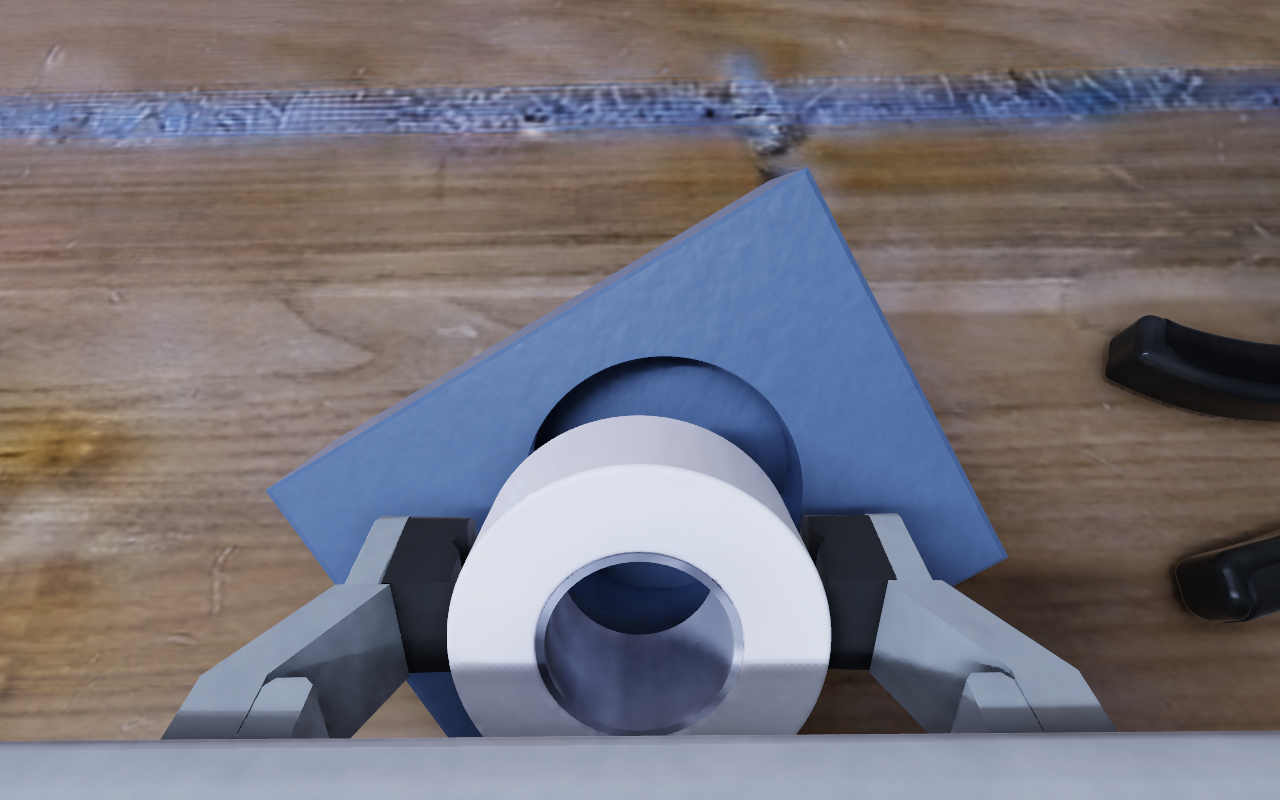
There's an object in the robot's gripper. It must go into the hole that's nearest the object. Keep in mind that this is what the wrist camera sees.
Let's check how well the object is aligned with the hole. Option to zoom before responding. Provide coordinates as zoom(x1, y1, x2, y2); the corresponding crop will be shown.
zoom(420, 280, 940, 800)
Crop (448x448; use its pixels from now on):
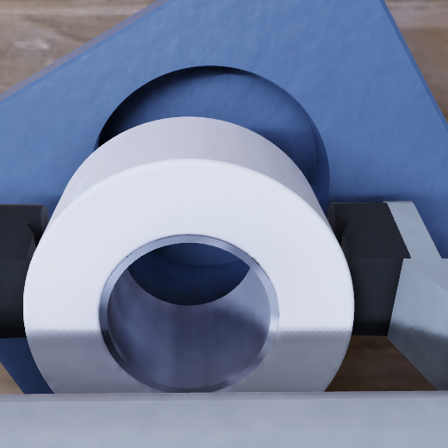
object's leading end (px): [188, 245]
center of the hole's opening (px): [209, 184]
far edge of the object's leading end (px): [198, 363]
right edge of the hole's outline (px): [329, 175]
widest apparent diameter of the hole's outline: 241 px
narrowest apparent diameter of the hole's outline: 227 px
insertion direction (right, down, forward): [-0.01, -0.22, 0.98]
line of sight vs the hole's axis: 20°
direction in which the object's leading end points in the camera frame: [0.00, -0.25, 0.97]
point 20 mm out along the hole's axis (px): [213, 219]
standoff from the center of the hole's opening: 20 mm
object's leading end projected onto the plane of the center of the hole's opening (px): [187, 208]
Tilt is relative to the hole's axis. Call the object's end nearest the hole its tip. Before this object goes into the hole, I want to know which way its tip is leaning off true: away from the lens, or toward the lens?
Toward the lens
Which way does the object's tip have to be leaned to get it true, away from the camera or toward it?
Away
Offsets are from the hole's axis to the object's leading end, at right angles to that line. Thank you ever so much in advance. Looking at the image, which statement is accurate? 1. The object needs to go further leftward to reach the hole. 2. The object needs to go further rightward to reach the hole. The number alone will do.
2
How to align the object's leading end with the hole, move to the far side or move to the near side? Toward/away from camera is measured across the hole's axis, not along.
near side
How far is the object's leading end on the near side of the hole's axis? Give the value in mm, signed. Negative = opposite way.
-5
